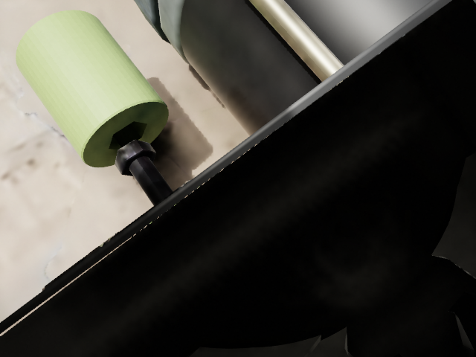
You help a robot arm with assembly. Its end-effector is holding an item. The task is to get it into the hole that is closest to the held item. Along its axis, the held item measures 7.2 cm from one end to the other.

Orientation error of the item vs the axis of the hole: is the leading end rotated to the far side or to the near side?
far side
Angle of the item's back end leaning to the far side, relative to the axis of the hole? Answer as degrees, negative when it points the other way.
-10
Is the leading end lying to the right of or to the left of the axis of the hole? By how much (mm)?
left, 2.3 mm
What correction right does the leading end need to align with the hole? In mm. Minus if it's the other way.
+2.3
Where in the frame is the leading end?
(131, 152)
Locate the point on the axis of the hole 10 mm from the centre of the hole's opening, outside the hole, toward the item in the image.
(145, 159)
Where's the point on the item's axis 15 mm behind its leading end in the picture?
(154, 185)
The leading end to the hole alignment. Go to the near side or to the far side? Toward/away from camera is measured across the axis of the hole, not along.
near side
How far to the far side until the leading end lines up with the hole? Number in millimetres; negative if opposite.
-3.6
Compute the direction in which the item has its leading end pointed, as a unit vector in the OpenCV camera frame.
[-0.58, -0.72, 0.38]
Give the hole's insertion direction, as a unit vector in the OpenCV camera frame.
[-0.61, -0.77, 0.21]
